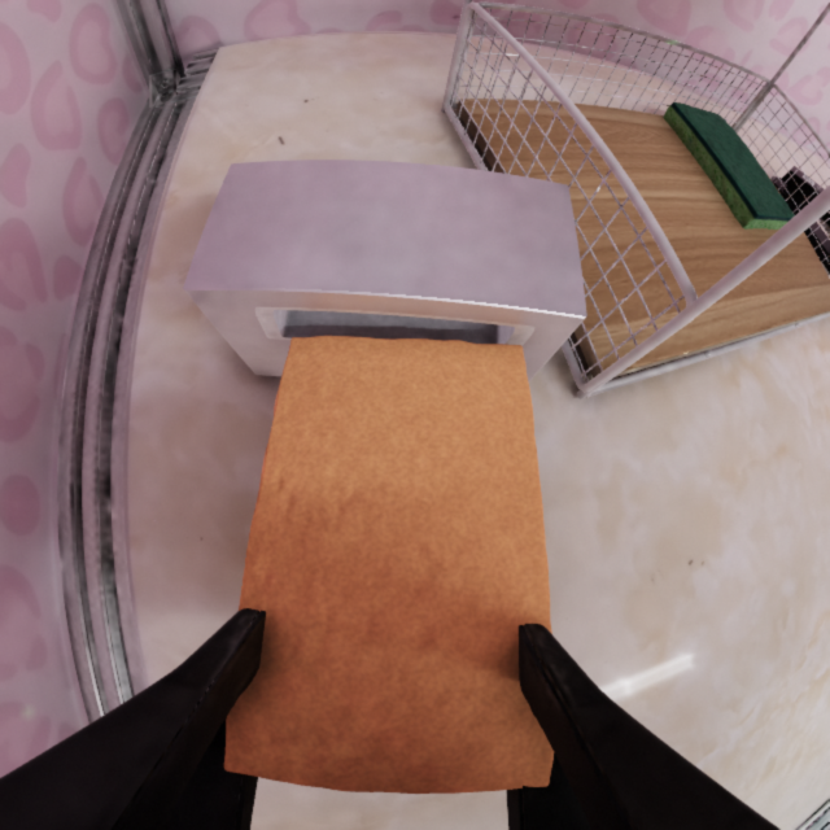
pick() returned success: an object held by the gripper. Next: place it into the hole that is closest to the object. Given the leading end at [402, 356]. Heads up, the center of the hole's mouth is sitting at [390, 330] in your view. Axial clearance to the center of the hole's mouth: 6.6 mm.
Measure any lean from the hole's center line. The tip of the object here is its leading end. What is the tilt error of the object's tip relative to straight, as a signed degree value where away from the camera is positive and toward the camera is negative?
+16°
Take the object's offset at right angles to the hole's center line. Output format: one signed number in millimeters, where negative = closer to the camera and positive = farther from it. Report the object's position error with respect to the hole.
2.8
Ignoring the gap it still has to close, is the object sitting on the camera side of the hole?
No
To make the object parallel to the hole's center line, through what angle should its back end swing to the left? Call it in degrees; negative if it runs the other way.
1
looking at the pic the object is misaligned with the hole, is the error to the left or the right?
to the right
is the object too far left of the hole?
no
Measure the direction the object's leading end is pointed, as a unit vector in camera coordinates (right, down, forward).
[0.03, -0.86, 0.51]
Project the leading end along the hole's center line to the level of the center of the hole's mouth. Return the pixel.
[404, 336]
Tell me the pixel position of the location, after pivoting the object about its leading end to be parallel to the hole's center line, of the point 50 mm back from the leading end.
[388, 528]
